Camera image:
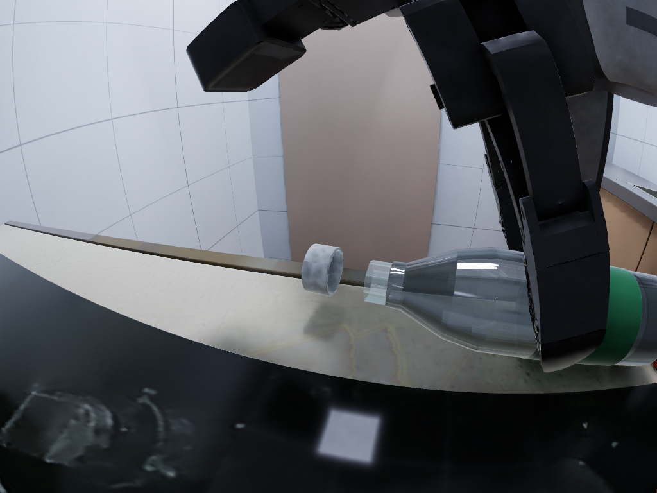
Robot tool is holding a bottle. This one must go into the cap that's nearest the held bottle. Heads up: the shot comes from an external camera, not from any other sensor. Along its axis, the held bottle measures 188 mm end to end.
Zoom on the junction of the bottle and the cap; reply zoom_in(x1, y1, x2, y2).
zoom_in(310, 190, 530, 410)
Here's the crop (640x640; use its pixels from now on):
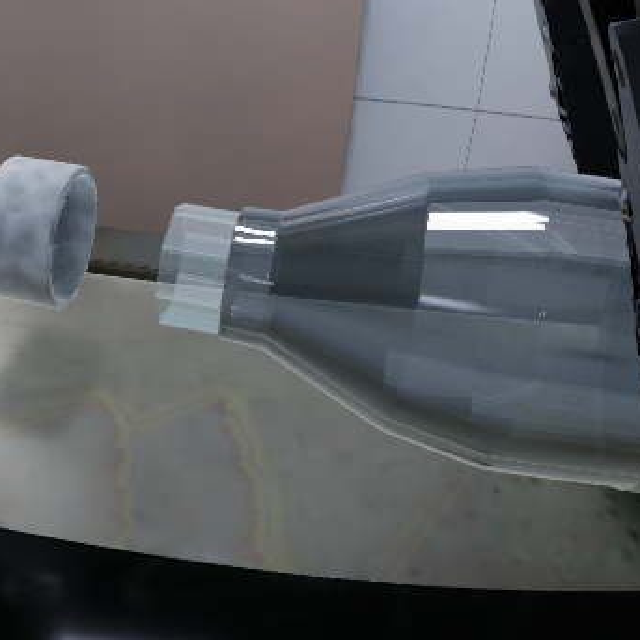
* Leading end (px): (171, 262)
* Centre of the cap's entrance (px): (74, 238)
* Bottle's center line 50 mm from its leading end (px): (431, 305)
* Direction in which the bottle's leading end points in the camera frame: [-0.93, -0.14, 0.33]
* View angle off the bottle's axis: 80°
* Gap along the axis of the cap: 20.3 mm
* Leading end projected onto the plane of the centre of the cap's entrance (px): (71, 244)
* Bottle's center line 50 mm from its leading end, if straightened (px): (431, 307)
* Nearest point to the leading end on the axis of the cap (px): (173, 256)
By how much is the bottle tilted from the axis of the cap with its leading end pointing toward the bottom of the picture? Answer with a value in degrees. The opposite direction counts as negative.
0
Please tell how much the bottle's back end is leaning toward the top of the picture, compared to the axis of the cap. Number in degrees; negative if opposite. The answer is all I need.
0
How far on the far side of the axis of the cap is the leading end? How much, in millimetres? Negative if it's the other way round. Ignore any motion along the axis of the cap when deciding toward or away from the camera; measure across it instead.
-1.5
